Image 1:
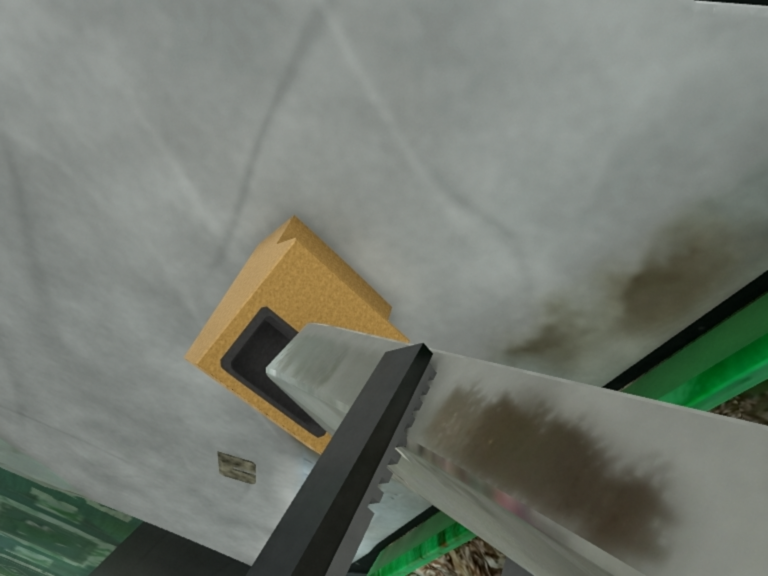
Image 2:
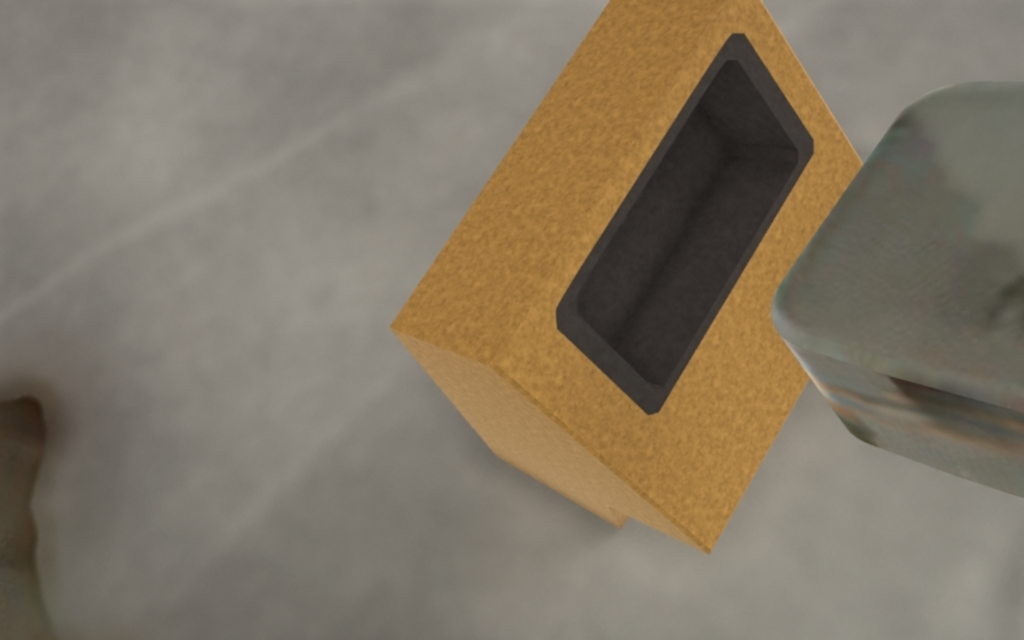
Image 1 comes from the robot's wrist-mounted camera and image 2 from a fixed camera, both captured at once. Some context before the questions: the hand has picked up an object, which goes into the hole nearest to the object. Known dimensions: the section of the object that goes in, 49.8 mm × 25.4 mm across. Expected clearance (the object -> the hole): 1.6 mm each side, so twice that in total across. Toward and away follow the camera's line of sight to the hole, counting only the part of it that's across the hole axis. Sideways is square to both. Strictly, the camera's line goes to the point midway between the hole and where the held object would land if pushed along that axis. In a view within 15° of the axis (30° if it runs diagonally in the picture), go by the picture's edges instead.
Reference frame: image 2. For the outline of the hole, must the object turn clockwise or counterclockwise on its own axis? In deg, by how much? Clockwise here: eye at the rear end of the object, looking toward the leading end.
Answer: 6° counterclockwise

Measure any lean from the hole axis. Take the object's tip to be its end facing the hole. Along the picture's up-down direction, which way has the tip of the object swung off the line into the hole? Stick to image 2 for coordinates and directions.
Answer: Downward

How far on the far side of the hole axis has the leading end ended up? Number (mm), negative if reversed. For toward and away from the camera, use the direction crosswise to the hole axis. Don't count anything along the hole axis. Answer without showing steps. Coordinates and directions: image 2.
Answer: -0.1

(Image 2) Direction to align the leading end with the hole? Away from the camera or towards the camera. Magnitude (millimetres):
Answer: 0.1 mm away

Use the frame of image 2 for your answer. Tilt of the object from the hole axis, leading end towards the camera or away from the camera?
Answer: away

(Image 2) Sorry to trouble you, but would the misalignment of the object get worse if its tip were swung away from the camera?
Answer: Yes
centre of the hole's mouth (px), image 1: (293, 374)
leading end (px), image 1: (322, 383)
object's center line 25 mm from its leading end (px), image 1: (347, 396)
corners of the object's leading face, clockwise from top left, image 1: (310, 326), (374, 391), (334, 439), (265, 374)
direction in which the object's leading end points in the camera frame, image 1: [-0.46, -0.02, 0.89]
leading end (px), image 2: (868, 254)
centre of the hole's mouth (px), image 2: (694, 225)
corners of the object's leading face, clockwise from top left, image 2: (902, 95), (964, 212), (834, 410), (757, 302)
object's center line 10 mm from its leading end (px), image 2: (927, 262)
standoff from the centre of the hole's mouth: 34.8 mm
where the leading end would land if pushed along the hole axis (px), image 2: (694, 223)
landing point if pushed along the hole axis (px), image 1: (292, 374)

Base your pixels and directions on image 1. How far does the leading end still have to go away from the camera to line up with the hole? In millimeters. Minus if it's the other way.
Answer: 0.2
